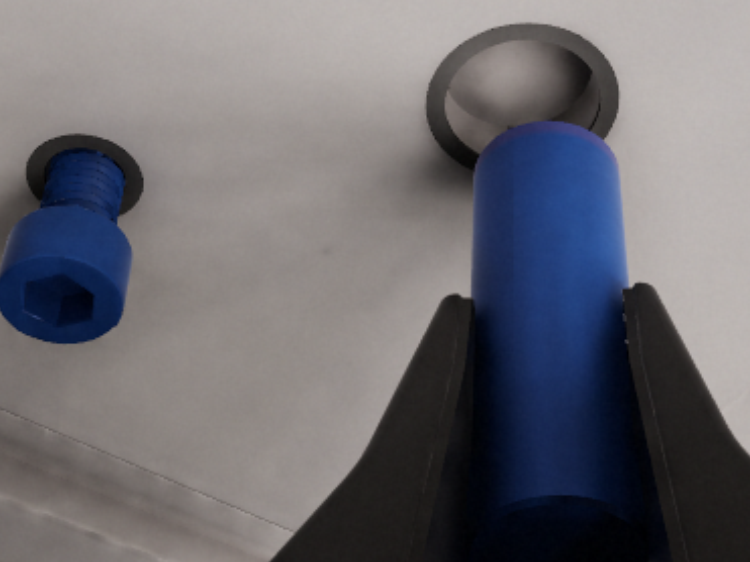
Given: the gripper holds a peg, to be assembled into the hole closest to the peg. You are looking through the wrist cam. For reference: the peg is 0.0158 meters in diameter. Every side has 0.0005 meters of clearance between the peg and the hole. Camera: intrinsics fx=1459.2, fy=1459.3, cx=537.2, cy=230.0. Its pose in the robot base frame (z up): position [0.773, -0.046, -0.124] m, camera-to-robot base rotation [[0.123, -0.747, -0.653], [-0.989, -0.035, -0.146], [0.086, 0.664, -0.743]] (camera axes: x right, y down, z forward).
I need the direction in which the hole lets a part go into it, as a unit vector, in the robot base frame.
[0.00, 0.00, -1.00]

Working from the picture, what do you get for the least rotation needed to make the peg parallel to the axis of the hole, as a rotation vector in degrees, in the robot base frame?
[4, 2, 0]

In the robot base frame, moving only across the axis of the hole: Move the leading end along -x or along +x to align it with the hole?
+x

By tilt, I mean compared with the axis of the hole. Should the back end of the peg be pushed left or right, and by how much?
Right, 4°

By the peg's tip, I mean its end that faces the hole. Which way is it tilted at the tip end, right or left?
right

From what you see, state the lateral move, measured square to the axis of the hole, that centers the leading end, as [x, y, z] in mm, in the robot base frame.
[4.7, 2.7, 0.0]

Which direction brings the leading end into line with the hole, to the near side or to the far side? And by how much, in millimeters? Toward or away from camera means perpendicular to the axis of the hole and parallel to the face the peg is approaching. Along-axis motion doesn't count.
Near side, 5.2 mm

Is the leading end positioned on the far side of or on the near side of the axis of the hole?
Far side
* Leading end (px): (546, 175)
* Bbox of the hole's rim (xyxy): [445, 40, 600, 165]
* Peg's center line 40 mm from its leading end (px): (555, 469)
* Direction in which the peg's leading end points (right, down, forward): [-0.01, -0.68, 0.73]
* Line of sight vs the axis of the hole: 37°
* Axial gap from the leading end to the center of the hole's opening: 6.2 mm
